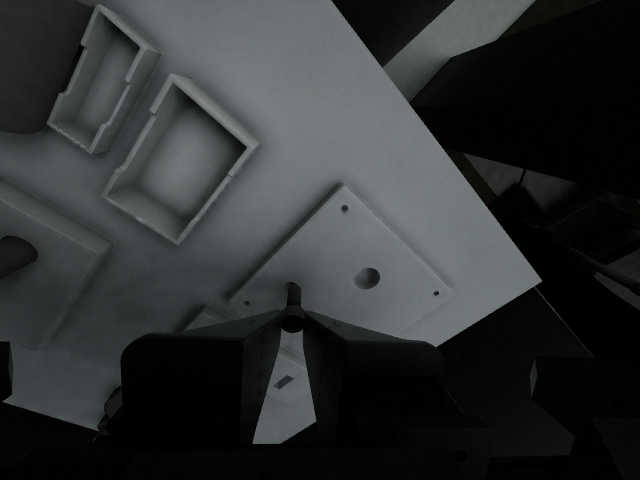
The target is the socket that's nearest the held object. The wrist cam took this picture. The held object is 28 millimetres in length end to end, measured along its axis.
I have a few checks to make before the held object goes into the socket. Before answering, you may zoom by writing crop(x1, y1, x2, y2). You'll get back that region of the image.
crop(250, 250, 350, 350)
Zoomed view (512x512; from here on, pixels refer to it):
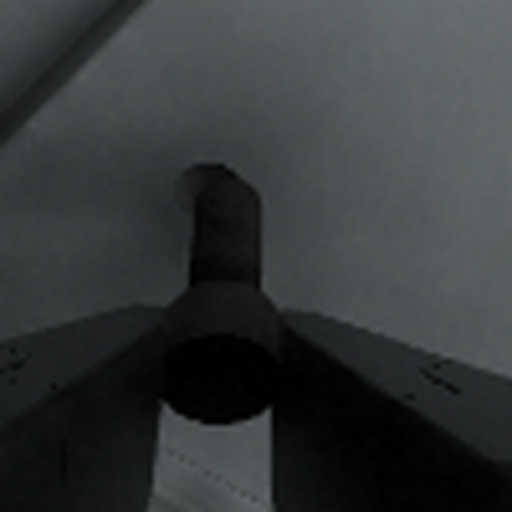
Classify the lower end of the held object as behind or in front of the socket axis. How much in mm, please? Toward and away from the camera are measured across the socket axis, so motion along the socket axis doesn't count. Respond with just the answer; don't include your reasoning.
2.8 mm in front
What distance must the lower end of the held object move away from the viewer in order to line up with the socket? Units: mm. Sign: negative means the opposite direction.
+2.8
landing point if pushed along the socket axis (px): (230,177)
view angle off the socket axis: 39.1 degrees
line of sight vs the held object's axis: 38.1 degrees
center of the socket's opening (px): (208,193)
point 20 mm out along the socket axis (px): (197,307)
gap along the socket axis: 5.5 mm
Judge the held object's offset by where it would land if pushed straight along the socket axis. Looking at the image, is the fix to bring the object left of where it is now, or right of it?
The fix is to bring it left.
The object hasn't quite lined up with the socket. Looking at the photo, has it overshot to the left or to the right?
It has overshot to the right.
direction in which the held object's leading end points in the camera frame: [-0.06, -0.44, 0.89]
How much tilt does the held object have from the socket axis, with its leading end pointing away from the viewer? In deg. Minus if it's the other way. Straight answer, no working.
+1.5
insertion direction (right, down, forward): [-0.05, -0.47, 0.88]
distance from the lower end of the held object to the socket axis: 3.8 mm
